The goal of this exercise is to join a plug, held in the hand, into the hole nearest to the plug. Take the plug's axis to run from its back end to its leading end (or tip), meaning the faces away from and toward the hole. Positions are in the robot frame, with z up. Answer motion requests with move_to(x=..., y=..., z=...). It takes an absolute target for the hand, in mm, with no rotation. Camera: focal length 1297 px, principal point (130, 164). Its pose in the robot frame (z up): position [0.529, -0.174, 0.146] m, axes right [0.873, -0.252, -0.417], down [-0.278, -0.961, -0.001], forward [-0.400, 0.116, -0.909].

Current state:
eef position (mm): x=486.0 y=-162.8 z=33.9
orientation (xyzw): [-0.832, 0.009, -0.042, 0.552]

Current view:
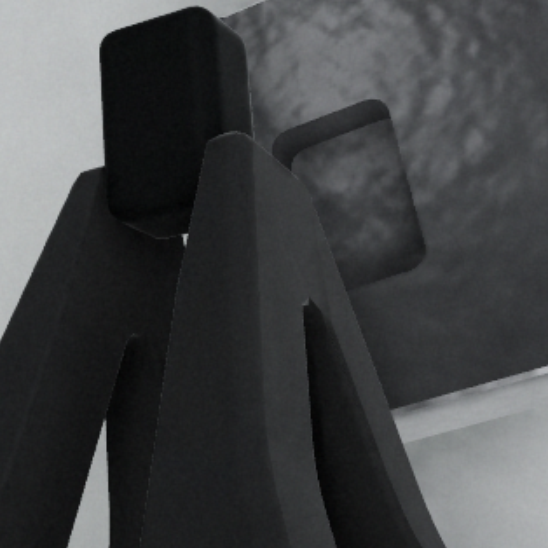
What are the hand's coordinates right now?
x=486.0 y=-162.8 z=33.9
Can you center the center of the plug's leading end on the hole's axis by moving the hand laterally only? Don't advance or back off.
move_to(x=490.1, y=-159.4, z=32.6)
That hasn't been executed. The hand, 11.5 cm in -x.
move_to(x=371.0, y=-162.8, z=33.9)
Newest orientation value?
[-0.832, 0.009, -0.042, 0.552]
